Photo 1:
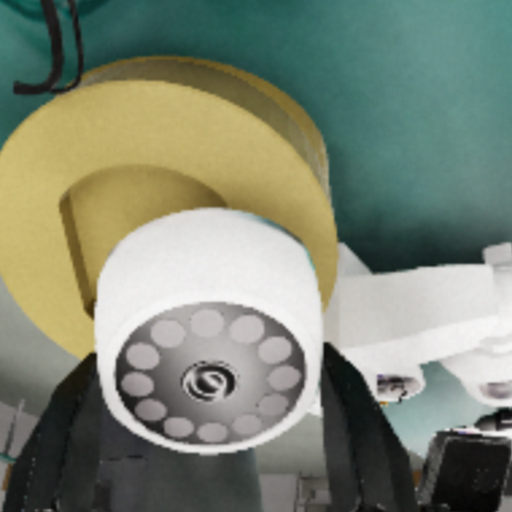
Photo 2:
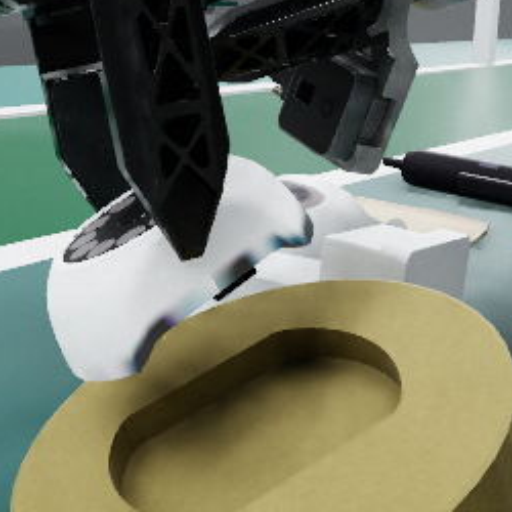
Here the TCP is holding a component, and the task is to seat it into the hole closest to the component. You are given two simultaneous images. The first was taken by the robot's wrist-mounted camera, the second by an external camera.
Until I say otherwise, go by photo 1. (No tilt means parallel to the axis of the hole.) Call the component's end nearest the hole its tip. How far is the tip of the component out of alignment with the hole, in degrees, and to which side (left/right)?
6 degrees, left
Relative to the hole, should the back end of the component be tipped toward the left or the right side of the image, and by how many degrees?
Toward the left side, 6 degrees
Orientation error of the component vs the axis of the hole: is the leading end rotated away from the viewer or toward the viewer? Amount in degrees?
away, 11 degrees
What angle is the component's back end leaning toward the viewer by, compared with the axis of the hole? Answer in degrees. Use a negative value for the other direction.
11
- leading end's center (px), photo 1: [210, 326]
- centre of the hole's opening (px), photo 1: [147, 265]
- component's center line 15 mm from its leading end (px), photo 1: [210, 353]
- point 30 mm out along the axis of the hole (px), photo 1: [125, 316]
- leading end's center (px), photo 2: [191, 292]
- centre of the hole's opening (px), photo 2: [251, 414]
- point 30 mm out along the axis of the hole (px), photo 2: [215, 320]
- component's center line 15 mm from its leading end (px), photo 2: [165, 249]
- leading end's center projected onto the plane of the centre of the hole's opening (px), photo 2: [221, 370]
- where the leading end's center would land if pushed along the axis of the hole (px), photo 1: [220, 277]
